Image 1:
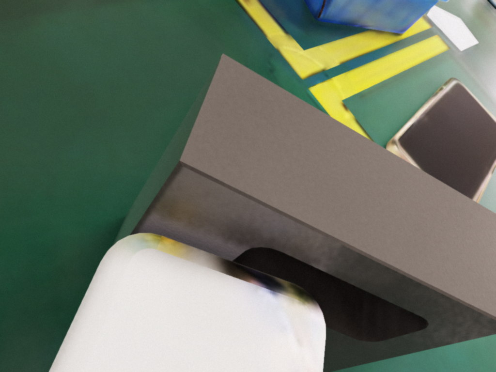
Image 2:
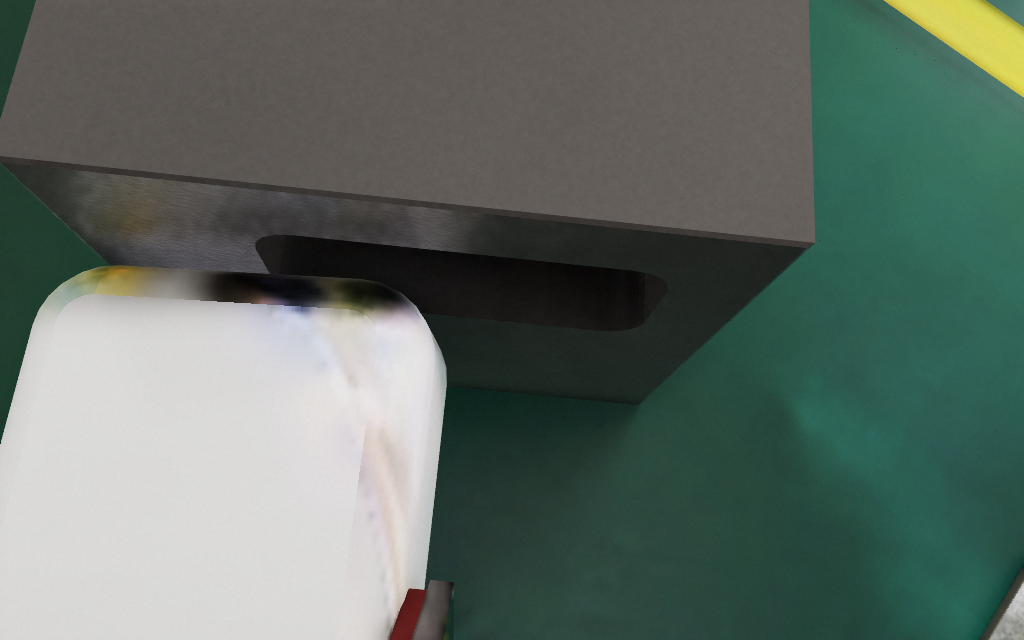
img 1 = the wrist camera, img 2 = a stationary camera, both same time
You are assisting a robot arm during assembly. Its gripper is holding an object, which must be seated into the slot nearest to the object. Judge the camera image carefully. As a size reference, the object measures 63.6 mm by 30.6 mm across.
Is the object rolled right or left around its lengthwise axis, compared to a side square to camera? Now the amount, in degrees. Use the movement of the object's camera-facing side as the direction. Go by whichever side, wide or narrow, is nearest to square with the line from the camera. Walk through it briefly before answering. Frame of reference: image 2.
Across its leading end, its midline runs from (119, 284) to (410, 301)
Square to the camera, that would run from (100, 263) to (409, 318)
So it's rolled about 23° left
So: left, 23°
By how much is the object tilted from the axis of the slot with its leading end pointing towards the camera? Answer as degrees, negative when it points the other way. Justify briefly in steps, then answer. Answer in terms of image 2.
If it were straight, the object would be seen about 73° from end-on
It's seen about 73° from end-on
Its rear end leans 73 - 73 = 0°
So: 0
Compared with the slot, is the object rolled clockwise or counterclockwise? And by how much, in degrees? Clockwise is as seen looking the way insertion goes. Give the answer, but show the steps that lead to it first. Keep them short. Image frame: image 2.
Across its leading end, its midline runs from (119, 284) to (410, 301)
Matched to the slot, that would run from (110, 277) to (412, 307)
So it's rolled about 8° counterclockwise
So: counterclockwise, 8°
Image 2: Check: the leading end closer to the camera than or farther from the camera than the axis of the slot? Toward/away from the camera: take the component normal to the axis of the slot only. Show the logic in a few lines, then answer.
Image 2: leading end at (262, 292), slot at (462, 288)
Image 1: leading end at (218, 273), slot at (321, 300)
Let g be the gap along the axis, d the offset away from image 2's camera, and s the offset to the right in image 2
s ≈ -32.7 mm
In image 2 it looks 4.4 mm out along the axis: 0.94 g + 0.33 d + 0.04 s = 4.4
In image 1 it looks -31.0 mm across the axis (right is positive): -0.67 d + 0.74 s = -31.0
Solving: g = 2.5 mm, d = 10.2 mm
So: farther
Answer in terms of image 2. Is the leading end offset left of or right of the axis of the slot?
left
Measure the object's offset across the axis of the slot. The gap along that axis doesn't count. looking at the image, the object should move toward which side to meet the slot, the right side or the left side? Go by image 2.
the right side
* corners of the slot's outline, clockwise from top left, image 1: (210, 277), (258, 241), (439, 325), (368, 344)
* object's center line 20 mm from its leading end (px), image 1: (200, 339)
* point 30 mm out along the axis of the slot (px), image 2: (443, 468)
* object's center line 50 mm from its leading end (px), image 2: (205, 601)
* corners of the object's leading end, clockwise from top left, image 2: (80, 256), (396, 274), (422, 323), (153, 307)
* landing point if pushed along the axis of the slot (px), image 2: (265, 278)
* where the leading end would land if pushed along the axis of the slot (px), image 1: (220, 265)
